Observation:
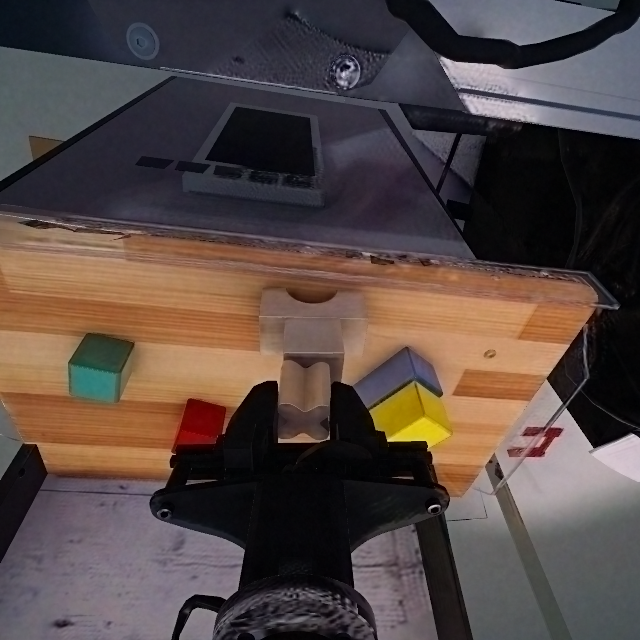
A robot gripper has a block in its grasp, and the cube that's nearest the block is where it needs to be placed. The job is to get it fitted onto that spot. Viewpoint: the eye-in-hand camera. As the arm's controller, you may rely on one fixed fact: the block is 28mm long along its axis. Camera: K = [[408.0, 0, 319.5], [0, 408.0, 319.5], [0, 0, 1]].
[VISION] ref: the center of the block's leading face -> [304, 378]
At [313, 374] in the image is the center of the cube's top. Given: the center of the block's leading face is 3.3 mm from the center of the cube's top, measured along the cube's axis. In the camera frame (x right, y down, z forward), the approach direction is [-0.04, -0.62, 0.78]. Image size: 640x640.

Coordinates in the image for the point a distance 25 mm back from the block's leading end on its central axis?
[304, 417]

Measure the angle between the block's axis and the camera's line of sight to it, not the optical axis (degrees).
44.5°

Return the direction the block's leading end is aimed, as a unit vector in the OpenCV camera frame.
[-0.02, -0.59, 0.81]

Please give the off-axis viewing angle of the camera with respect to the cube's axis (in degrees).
46.0°

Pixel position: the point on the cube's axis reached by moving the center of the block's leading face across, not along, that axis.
[313, 378]

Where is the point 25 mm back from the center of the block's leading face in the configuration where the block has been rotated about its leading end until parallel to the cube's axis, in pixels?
[304, 419]

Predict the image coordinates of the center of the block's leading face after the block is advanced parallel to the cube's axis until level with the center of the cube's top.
[304, 373]

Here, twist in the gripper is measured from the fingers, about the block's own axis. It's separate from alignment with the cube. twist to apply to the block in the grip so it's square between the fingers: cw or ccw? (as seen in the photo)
ccw

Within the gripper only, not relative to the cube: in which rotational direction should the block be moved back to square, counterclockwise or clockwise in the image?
Counterclockwise

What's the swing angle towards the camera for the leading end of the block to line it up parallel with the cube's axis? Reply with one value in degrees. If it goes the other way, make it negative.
+2.1

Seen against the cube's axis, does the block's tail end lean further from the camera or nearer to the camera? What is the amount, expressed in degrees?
Nearer, 2.1°

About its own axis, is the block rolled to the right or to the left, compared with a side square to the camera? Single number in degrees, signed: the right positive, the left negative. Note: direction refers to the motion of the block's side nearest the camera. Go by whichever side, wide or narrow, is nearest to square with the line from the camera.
+2.5
